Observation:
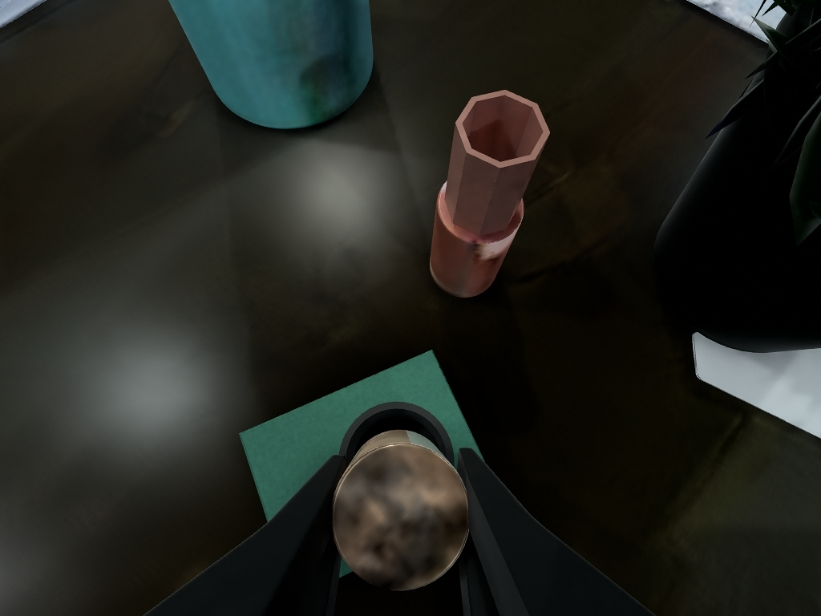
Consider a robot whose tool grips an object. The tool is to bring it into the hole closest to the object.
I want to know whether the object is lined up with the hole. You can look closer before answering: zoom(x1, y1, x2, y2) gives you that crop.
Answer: zoom(300, 320, 580, 600)
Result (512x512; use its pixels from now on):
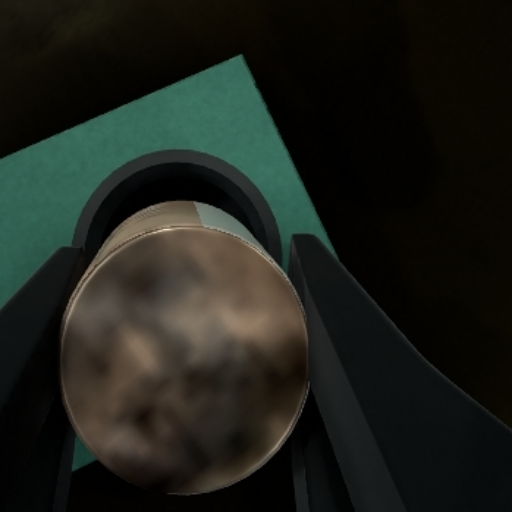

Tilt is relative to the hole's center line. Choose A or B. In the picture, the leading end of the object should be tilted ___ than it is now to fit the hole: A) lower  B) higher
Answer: A

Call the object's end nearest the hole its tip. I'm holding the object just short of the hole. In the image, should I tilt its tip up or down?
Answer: Down

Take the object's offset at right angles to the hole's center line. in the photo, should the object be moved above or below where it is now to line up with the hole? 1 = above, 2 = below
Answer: 1

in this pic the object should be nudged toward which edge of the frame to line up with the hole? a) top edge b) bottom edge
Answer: a

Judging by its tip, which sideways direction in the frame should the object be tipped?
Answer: Right

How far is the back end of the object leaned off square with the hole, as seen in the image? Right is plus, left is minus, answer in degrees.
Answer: 2°
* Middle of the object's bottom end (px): x=180, y=295
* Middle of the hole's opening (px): x=176, y=256
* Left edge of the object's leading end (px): x=87, y=295
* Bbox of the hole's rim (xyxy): [83, 162, 268, 356]
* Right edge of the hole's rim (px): x=269, y=256
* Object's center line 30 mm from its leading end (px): x=184, y=343
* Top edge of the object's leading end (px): x=181, y=199
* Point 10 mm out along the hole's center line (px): x=175, y=255
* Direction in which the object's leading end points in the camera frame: [-0.04, 0.18, 0.98]
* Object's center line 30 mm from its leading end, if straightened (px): x=177, y=302
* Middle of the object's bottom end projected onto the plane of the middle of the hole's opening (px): x=181, y=294
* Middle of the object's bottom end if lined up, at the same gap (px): x=176, y=255
